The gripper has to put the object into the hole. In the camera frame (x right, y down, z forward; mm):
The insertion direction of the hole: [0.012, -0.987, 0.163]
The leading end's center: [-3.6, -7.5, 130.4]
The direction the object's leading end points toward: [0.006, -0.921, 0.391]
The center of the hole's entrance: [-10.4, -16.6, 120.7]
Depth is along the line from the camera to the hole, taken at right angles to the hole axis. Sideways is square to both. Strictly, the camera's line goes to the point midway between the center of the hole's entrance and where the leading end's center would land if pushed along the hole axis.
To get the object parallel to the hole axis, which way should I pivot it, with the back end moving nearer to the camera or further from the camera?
Further

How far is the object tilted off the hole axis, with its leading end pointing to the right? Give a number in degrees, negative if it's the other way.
0

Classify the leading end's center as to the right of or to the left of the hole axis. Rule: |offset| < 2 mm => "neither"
Right

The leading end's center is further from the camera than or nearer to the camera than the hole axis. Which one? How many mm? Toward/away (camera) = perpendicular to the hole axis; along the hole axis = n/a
Further, 11 mm
